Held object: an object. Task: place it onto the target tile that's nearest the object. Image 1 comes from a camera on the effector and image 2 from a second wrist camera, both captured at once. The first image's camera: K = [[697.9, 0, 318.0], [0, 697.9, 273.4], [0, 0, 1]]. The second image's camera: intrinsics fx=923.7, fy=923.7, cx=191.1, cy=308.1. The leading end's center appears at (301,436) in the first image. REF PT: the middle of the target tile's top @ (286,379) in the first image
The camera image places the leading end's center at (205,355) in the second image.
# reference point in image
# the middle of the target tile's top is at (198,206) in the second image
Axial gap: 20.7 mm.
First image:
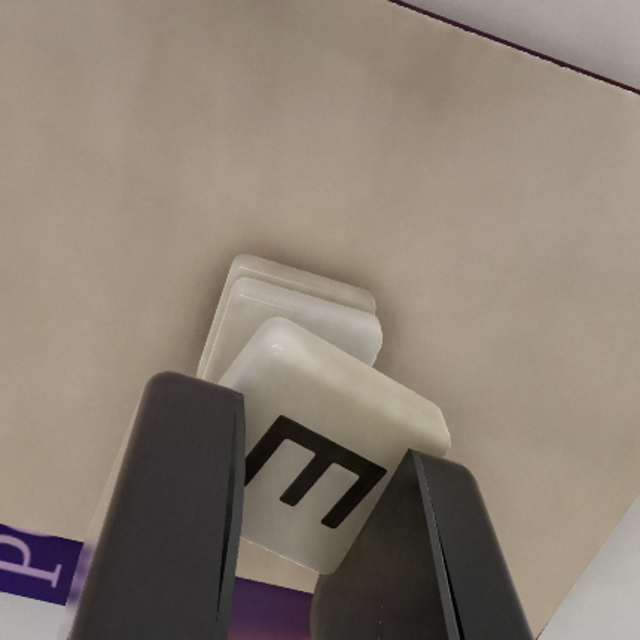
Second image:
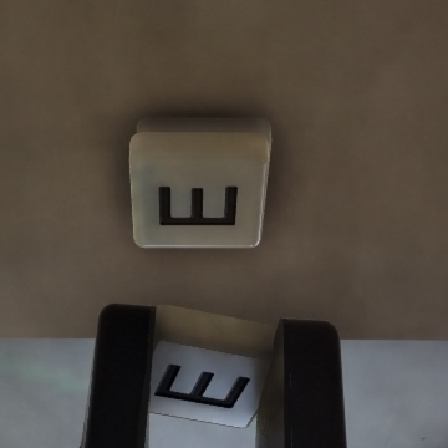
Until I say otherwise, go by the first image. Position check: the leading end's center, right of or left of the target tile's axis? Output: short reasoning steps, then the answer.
Leading end at (301,436), target tile at (286,379)
Gap along the axis ≈ 20.7 mm
Pushed straight on, it lands at (300,325)
Its miss has a component of 13.4 px right
Scale that way ≈ 8.28 px/mm
Offset = 13.4 / 8.28 = 1.6 mm
Answer: Right
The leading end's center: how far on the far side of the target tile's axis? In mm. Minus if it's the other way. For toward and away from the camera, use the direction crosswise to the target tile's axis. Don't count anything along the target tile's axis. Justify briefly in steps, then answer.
The first image: leading end at (301,436), target tile at (286,379)
The second image: leading end at (205,355), target tile at (198,206)
Let g be the gap along the axis, d the offset away from the first image's camera, and s the offset to the right in the first image
s ≈ 1.6 mm
In the first image it looks 5.1 mm out along the axis: 0.56 g + 0.83 d - 0.01 s = 5.1
In the second image it looks 20.2 mm out along the axis: 0.72 g - 0.67 d + 0.2 s = 20.2
Solving: g = 20.5 mm, d = -7.7 mm
Answer: -7.7
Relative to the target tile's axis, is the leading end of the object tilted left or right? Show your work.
Leading end at (301,436)
10 mm back along its center line: (306,517)
If it were straight, that would be at (303,516)
The difference has a component of 3.9 px right
At about 12.69 px/mm, that's 3.9 / 12.69 = 0.3 mm
Its back end leans asin(0.3 / 10) = 2° that way, so its leading end points left
Answer: Left
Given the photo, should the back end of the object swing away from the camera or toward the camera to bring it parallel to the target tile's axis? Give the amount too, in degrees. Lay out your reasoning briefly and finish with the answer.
Leading end at (301,436)
10 mm back along its center line: (306,517)
If it were straight, that would be at (303,516)
The difference has a component of 0.2 px away from the camera
At about 9.6 px/mm, that's 0.2 / 9.6 = 0.0 mm
Its back end leans asin(0.0 / 10) = 0° that way
Answer: 0°
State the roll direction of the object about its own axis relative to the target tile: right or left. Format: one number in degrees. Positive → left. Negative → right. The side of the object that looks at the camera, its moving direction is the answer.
-16
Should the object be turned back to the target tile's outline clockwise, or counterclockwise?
counterclockwise
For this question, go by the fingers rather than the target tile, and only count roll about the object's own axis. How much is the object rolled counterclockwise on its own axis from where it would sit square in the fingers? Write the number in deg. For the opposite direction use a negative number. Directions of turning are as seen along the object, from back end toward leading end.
-12
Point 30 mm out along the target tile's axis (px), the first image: (282,580)
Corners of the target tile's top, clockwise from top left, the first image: (233,290), (389,336), (334,458), (189,420)
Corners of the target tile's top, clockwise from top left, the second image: (127,155), (271,156), (261,251), (133,251)
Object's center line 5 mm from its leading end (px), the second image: (204,386)
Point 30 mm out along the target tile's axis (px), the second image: (200,381)
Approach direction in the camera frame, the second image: [0.00, -0.79, 0.62]
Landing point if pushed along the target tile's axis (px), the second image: (203,242)
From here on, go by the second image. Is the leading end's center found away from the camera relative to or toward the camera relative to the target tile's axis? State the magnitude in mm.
Away, 7.8 mm
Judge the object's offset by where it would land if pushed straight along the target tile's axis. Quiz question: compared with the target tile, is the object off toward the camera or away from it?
Away from it
